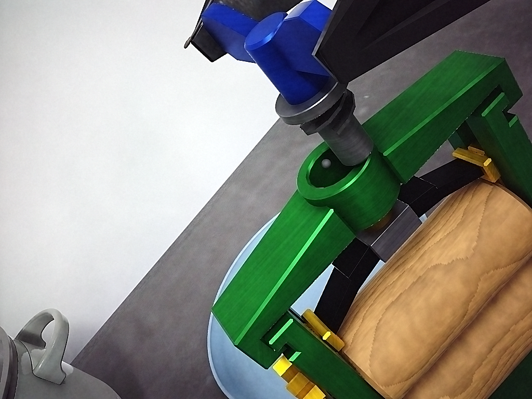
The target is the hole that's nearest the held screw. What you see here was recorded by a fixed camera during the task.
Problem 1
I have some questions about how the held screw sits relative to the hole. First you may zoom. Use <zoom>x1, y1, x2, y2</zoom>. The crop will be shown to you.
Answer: <zoom>290, 20, 480, 210</zoom>
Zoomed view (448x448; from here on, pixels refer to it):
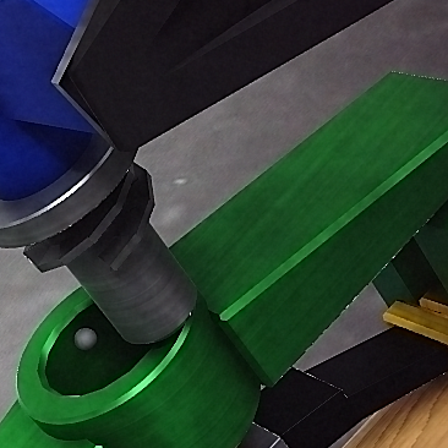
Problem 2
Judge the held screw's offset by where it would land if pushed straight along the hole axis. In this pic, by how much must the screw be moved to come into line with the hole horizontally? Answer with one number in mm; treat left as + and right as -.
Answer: +8 mm
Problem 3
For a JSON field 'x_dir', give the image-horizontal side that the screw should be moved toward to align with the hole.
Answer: left
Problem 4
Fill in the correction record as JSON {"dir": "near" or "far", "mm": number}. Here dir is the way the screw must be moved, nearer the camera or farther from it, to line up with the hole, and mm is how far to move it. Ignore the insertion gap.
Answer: {"dir": "far", "mm": 7}
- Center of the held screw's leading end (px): (163, 317)
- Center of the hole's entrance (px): (100, 338)
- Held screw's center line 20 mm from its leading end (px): (86, 215)
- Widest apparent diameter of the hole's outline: 142 px
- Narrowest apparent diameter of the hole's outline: 77 px
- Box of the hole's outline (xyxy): [41, 284, 162, 393]
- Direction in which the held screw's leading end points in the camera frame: [0.59, 0.62, 0.52]
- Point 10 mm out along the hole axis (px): (62, 292)
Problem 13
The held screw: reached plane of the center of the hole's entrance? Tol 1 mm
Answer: Yes
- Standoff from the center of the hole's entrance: 1 mm
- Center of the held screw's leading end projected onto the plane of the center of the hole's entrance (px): (166, 321)
